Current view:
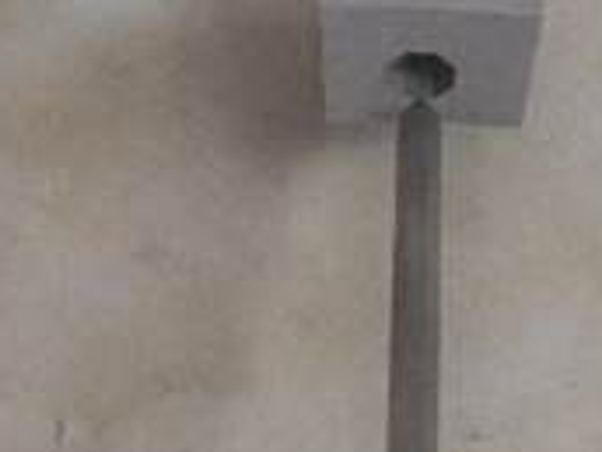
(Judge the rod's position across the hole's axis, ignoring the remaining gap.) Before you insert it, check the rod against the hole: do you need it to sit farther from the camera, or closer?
Closer
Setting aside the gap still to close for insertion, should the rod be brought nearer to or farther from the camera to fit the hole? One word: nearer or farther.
nearer
